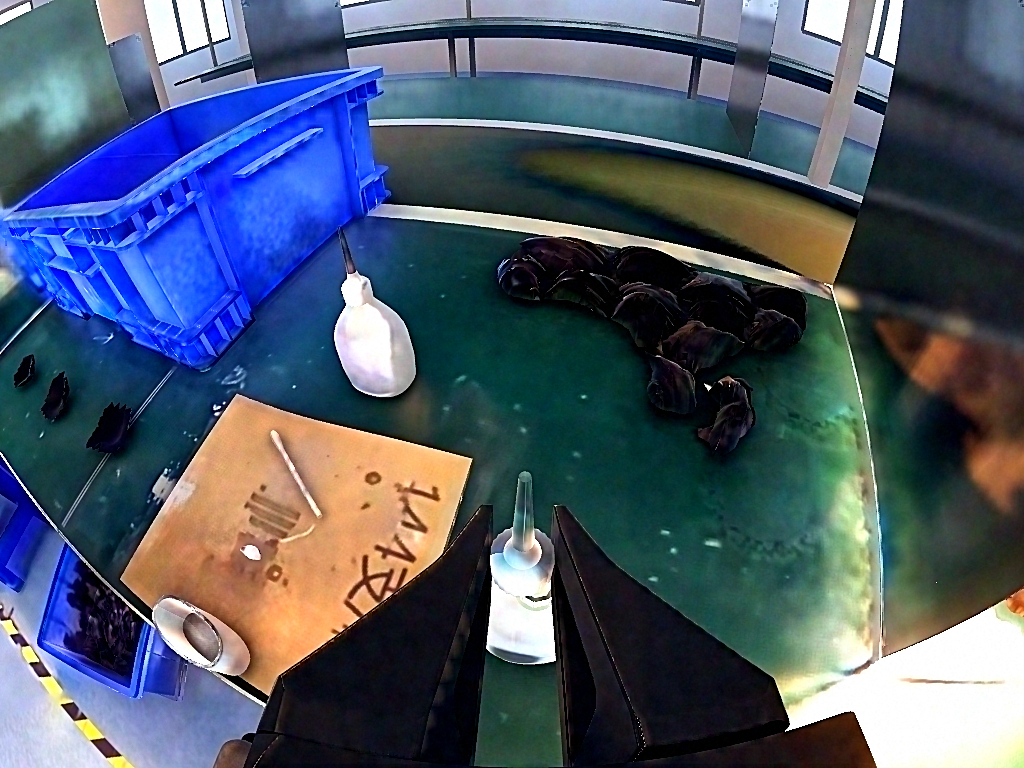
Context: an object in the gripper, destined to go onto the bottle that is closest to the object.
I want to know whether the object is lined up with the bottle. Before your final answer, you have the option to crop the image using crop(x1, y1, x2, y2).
crop(450, 480, 620, 650)
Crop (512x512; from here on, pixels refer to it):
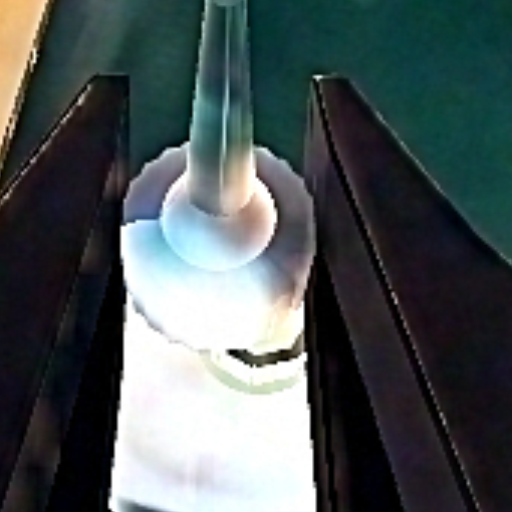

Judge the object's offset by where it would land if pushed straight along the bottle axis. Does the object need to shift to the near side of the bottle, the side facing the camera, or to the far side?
far

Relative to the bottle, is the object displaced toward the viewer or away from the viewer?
Toward the viewer

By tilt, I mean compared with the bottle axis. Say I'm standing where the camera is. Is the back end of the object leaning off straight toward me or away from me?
Away

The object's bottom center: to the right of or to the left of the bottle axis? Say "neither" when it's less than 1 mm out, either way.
left

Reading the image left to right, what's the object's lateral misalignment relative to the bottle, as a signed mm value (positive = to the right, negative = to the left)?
-4.7 mm

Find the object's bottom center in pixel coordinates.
(216, 265)

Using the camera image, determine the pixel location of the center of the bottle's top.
(262, 312)

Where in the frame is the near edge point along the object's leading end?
(209, 354)

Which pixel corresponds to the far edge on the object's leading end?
(223, 180)

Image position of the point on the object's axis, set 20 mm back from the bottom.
(219, 175)

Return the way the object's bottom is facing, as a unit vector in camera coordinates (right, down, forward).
[0.01, 0.68, 0.73]

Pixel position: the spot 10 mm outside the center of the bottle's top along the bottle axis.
(266, 285)

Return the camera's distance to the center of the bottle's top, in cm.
14.7 cm

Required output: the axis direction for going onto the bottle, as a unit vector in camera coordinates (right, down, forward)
[0.01, 0.66, 0.75]

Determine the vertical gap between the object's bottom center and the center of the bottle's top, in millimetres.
26.0

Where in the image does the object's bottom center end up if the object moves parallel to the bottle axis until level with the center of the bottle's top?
(215, 341)
